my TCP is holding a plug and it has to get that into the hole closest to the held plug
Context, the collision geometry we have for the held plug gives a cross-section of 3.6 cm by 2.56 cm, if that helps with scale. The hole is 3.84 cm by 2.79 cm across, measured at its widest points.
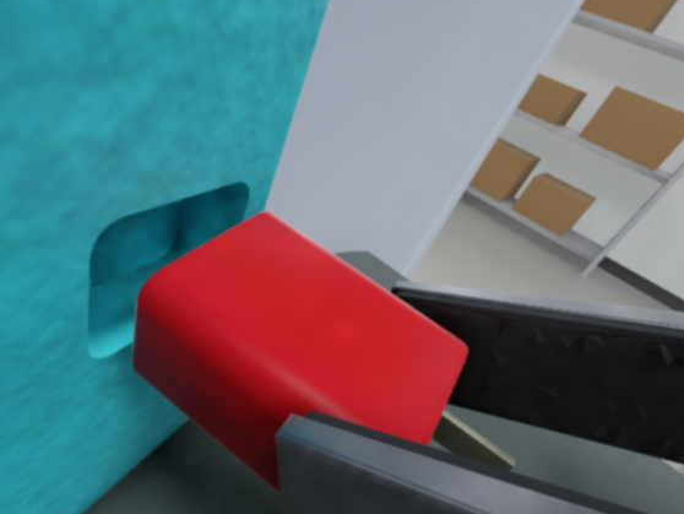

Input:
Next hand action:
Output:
Tilt the plug's back end 2° up in the image and 3° toward the camera, pivoting on its leading end. Roll it 7° clockwise, as seen from its back end. Move the plug 4.4 mm toward the camera. Then guide it straight in.
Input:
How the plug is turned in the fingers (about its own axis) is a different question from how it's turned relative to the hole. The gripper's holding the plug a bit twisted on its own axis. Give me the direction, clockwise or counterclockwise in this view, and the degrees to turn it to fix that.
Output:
Clockwise, 7°
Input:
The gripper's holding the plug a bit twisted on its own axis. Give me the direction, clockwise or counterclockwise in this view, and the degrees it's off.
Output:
Counterclockwise, 7°
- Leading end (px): (201, 285)
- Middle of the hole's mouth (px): (176, 266)
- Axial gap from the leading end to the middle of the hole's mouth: 4.1 mm
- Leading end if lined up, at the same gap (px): (193, 277)
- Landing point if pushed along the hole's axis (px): (185, 274)
